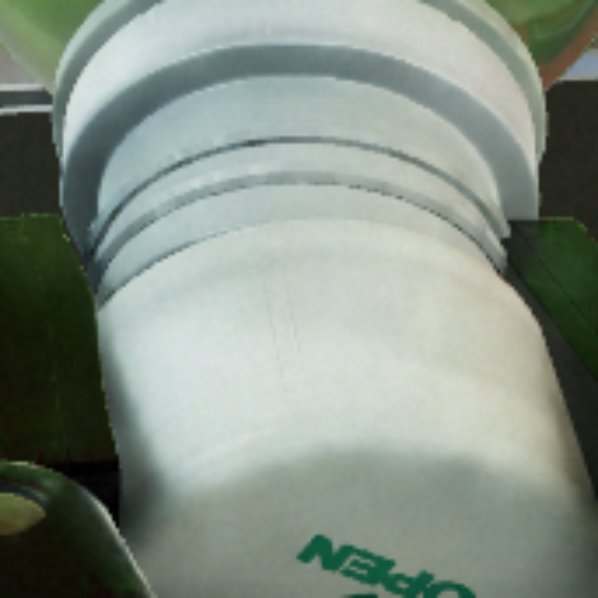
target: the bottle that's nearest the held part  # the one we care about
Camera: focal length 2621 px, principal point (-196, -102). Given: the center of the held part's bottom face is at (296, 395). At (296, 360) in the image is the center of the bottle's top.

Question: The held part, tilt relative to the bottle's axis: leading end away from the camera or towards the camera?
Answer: Away
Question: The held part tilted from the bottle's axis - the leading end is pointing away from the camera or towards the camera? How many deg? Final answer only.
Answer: 7.2° away
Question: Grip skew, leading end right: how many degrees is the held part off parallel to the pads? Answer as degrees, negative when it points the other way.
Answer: 0.4
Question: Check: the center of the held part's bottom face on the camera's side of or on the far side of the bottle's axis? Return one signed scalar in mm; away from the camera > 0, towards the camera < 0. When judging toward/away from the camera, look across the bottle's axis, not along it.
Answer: -2.0
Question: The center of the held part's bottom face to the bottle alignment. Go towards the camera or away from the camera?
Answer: Away
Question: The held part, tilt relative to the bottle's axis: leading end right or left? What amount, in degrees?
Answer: 8.8° left
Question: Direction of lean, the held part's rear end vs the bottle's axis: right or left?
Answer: Right
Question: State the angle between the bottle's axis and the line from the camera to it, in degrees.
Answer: 52.3
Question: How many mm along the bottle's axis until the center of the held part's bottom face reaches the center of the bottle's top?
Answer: 4.1 mm
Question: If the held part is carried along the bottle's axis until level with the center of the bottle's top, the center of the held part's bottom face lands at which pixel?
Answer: (296, 340)
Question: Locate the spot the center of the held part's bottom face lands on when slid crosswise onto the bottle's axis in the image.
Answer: (296, 415)
